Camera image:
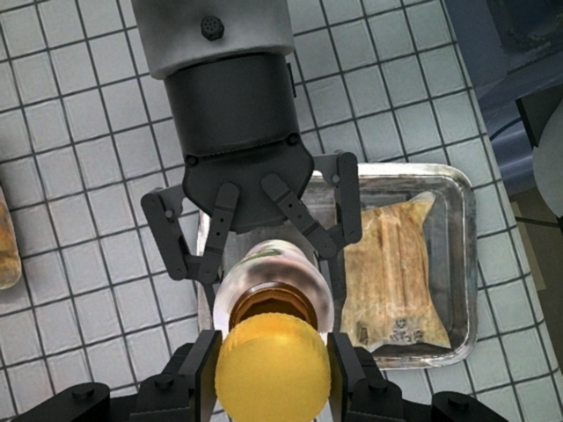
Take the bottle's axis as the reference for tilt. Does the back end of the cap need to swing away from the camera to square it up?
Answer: No
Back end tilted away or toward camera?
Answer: away
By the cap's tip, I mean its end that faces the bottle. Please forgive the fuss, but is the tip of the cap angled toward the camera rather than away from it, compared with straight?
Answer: Yes
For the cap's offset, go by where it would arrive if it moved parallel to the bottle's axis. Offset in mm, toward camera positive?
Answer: -3.2 mm
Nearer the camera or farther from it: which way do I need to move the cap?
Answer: Nearer the camera.
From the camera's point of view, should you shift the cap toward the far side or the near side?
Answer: The near side
